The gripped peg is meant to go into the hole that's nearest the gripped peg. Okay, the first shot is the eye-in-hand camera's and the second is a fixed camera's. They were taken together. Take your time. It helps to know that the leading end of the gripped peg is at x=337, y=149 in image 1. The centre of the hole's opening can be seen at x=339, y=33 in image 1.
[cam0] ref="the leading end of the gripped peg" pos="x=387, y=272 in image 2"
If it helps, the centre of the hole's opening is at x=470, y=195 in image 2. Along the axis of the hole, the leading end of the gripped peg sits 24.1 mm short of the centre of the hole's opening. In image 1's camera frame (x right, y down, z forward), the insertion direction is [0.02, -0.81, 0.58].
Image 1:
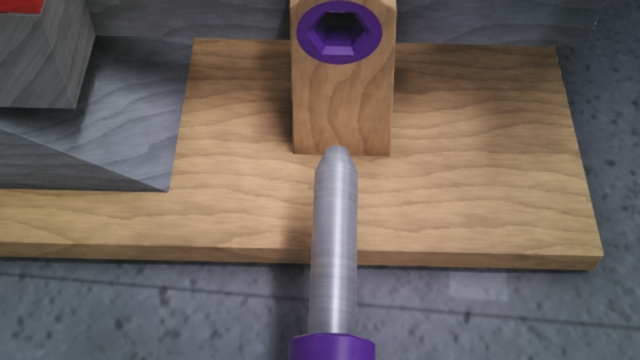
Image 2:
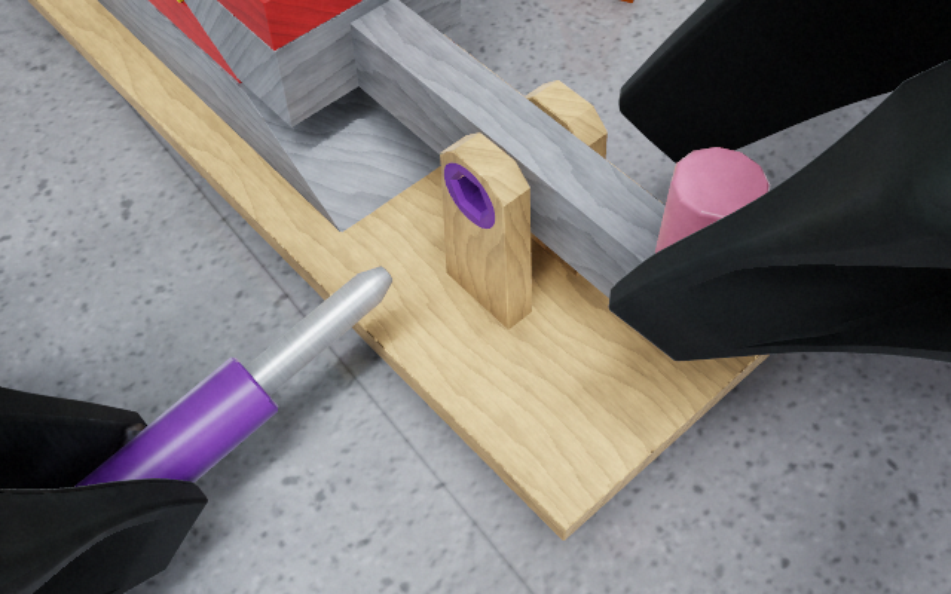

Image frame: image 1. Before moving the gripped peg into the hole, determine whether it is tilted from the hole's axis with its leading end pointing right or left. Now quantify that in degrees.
Right, 1°

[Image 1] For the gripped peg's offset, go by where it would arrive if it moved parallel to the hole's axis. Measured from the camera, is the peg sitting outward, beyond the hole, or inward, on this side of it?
Outward

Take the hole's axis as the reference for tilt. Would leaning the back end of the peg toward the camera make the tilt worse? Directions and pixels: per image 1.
No

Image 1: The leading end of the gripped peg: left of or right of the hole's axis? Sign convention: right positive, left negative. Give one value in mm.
-0.3
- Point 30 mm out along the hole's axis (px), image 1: x=338, y=153
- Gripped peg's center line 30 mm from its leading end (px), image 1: x=332, y=306
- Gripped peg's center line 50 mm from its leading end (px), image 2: x=204, y=426
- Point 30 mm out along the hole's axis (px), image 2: x=363, y=270
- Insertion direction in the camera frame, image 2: [0.74, -0.56, 0.37]
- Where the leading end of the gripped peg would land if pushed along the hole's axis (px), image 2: x=470, y=214
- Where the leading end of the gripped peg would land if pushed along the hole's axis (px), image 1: x=337, y=56

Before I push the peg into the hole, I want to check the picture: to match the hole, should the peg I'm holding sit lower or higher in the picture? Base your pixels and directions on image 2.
higher
